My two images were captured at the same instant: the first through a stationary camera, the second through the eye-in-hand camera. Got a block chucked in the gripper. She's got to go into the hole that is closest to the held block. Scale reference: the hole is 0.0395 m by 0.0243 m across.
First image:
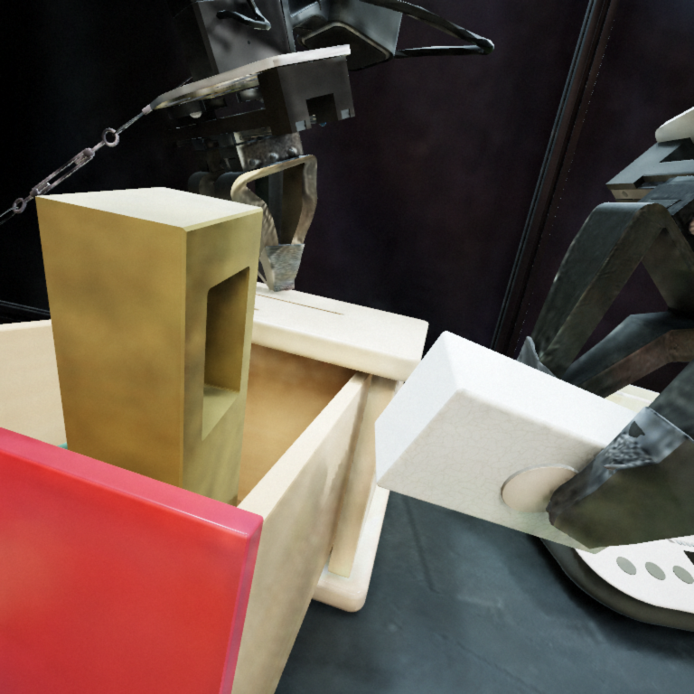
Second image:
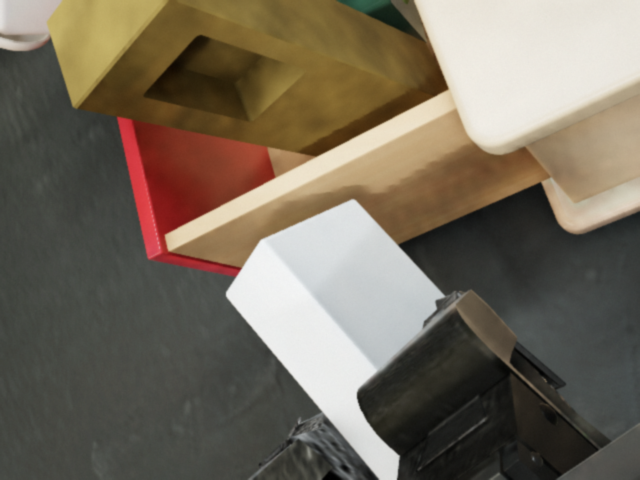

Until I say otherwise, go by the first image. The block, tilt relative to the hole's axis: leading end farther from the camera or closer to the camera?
closer

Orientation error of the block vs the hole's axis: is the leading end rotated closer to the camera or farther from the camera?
closer

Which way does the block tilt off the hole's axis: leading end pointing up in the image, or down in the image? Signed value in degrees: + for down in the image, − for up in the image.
-6.8

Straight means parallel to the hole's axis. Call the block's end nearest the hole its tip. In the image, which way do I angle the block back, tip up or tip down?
Tip down

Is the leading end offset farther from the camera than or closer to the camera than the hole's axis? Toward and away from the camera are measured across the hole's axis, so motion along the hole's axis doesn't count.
closer

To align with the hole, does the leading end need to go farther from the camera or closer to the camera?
farther

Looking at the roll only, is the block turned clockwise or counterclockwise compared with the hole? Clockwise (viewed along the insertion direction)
counterclockwise

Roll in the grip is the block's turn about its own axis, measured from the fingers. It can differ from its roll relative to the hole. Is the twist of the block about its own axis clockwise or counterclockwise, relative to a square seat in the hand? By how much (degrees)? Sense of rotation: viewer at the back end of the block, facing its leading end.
counterclockwise, 17.8 deg

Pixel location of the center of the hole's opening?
x=226, y=351

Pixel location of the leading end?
x=408, y=409

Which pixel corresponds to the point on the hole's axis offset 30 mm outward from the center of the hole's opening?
x=341, y=378

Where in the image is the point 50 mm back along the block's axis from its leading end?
x=570, y=468

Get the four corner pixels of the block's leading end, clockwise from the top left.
x=443, y=327, x=460, y=389, x=374, y=487, x=373, y=422

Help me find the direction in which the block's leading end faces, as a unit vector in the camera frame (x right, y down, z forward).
[-0.91, -0.36, -0.23]

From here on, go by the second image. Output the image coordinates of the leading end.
x=291, y=244

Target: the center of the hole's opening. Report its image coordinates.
x=228, y=82

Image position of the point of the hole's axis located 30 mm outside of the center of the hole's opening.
x=266, y=177

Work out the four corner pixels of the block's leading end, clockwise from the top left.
x=259, y=238, x=354, y=196, x=316, y=248, x=222, y=295

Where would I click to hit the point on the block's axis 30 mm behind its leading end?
x=372, y=335

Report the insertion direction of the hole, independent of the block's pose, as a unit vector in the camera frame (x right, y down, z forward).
[-0.37, -0.86, 0.35]

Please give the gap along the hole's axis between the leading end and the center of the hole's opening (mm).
47.5 mm

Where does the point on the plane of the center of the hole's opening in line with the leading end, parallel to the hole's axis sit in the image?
x=228, y=91

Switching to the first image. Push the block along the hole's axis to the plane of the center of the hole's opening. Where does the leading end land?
x=221, y=364
